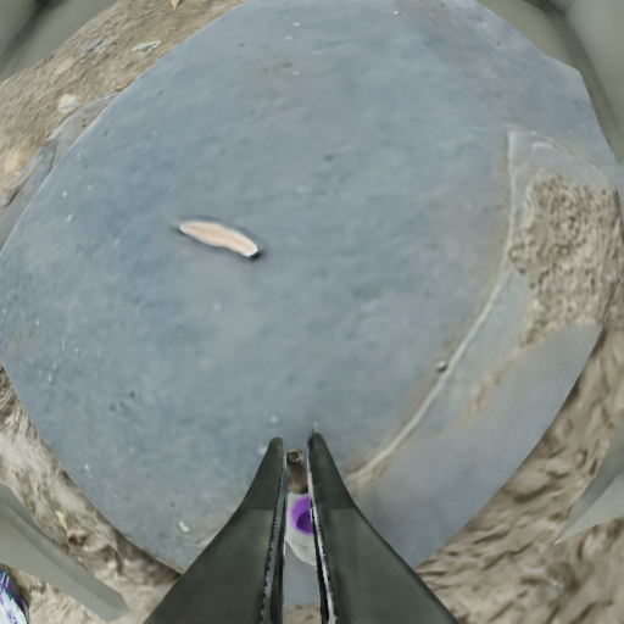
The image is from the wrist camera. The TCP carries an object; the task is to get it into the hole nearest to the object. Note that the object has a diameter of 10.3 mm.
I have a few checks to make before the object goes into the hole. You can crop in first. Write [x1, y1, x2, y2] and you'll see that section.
[230, 430, 360, 560]
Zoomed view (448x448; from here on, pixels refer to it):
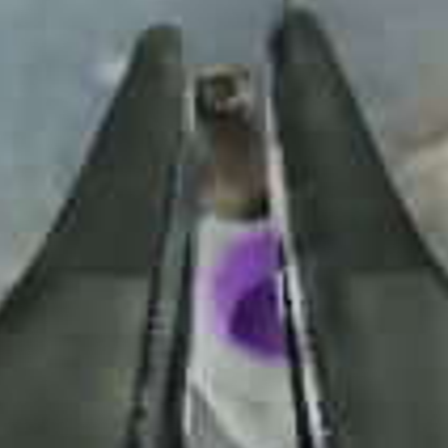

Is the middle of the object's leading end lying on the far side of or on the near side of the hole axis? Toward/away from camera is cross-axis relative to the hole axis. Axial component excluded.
Far side

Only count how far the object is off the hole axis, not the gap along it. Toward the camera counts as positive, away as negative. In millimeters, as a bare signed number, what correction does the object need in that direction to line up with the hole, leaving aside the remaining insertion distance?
8
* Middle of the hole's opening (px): (282, 292)
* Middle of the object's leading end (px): (249, 189)
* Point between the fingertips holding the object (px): (230, 56)
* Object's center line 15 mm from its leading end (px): (230, 122)
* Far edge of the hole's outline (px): (264, 234)
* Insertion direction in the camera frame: [0.11, 0.84, 0.54]
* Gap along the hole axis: 12 mm
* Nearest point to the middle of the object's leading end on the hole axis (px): (270, 253)
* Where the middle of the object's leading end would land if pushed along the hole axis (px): (263, 232)
